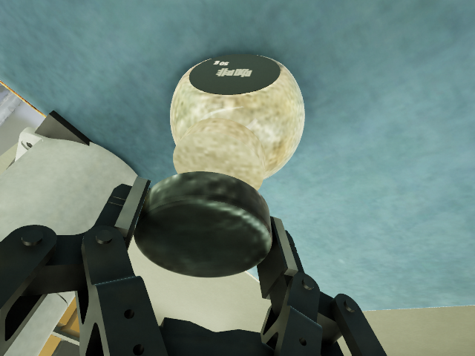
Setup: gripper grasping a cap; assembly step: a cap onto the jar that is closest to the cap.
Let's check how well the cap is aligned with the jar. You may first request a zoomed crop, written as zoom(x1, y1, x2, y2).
zoom(80, 80, 300, 300)
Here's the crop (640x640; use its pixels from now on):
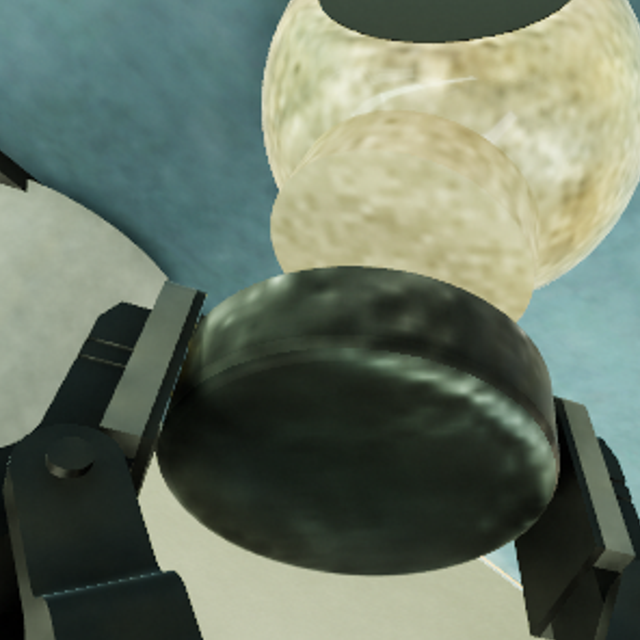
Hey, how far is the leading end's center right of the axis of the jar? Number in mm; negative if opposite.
4
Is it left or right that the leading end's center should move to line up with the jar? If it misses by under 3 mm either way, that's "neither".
Left
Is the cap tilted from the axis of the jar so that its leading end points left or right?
Left
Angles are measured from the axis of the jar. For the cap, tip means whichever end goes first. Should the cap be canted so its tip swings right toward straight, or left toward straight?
Right
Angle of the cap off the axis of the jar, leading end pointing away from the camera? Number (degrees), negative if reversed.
6
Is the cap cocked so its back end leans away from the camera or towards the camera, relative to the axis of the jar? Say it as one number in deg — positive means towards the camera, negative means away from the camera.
6
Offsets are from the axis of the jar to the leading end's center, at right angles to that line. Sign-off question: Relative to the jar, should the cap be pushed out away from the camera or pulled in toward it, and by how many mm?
In toward the camera, 3 mm
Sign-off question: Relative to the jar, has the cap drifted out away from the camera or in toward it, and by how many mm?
Out away from the camera, 3 mm
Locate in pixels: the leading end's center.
(368, 402)
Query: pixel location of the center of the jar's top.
(399, 262)
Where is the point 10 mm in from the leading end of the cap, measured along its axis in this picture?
(362, 449)
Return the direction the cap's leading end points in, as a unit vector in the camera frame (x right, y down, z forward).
[0.00, -0.68, 0.73]
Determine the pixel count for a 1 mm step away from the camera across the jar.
3.5
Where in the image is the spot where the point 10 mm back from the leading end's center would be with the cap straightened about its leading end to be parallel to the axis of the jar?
(350, 449)
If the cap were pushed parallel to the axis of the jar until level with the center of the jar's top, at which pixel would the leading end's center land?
(412, 280)
